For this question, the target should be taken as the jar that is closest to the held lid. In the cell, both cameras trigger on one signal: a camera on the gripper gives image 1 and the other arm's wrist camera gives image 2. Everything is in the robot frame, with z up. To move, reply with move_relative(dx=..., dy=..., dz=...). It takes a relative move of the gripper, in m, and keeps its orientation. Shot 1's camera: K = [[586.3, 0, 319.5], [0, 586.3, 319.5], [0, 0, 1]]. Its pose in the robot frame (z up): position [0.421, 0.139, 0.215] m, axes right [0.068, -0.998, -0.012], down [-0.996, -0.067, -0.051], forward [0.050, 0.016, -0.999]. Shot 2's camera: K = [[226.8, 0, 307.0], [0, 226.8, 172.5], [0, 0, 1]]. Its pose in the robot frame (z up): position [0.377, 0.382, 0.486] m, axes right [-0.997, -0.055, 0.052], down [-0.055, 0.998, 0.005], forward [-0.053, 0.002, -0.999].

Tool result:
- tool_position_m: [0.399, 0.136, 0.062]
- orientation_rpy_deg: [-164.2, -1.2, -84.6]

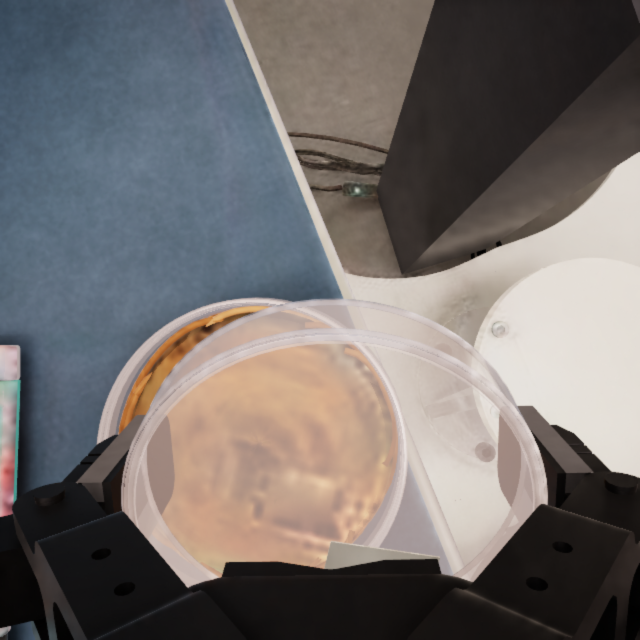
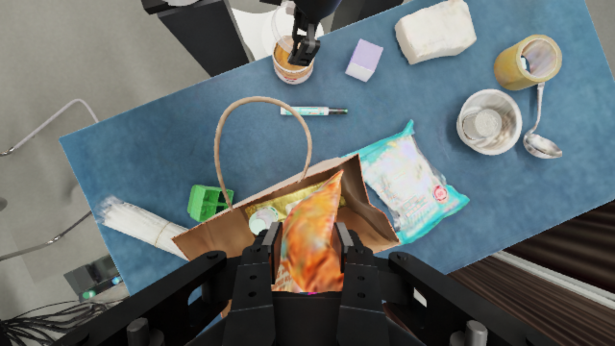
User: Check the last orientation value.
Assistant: [-164.2, -1.2, -84.6]
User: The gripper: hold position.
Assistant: move_relative(dx=0.000, dy=0.000, dz=0.000)
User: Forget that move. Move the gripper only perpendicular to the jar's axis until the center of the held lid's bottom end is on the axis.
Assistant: move_relative(dx=-0.001, dy=0.021, dz=0.000)
